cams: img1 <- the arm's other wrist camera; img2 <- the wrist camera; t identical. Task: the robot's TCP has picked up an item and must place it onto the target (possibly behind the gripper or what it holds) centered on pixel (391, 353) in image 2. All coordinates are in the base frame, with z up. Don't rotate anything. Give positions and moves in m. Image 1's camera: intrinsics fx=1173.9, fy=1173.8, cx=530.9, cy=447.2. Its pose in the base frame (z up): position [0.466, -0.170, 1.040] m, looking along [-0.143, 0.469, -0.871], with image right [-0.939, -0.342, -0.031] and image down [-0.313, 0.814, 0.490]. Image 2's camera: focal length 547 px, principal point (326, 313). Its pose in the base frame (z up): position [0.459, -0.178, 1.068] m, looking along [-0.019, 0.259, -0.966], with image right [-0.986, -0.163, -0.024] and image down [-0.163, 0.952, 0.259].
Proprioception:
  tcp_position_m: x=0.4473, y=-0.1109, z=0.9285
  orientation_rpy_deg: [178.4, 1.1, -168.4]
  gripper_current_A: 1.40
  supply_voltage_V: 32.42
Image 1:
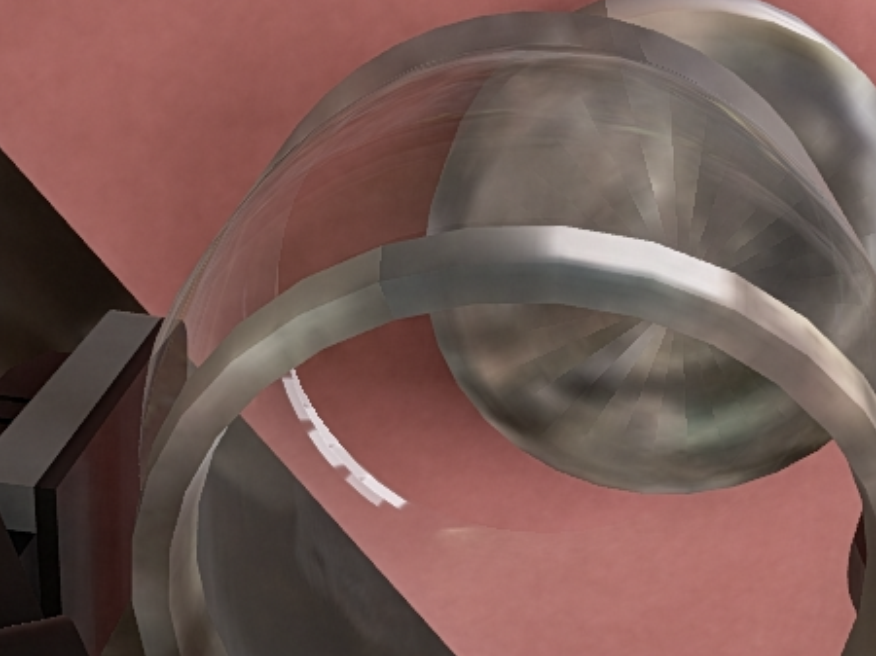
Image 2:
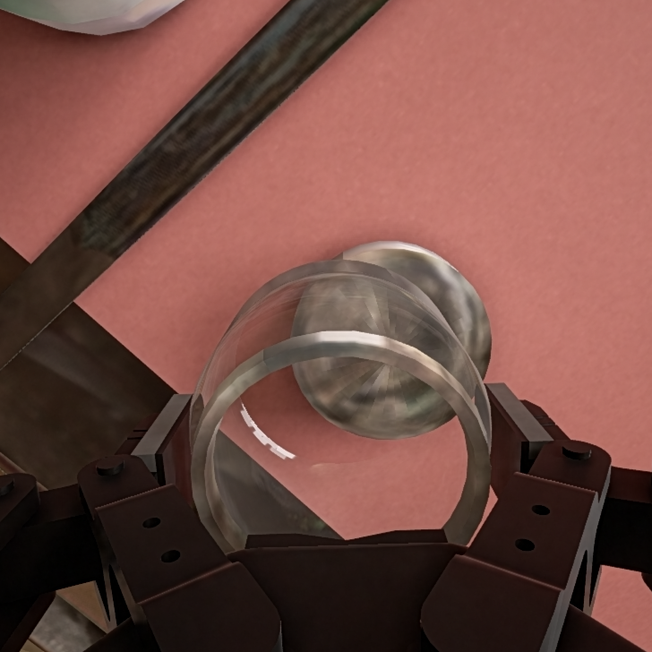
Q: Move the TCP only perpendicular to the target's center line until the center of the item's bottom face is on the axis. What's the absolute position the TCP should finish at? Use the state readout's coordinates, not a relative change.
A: x=0.4306, y=-0.1177, z=0.9285

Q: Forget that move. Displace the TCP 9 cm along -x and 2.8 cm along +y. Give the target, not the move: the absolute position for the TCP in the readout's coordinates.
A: x=0.3573, y=-0.0829, z=0.9285
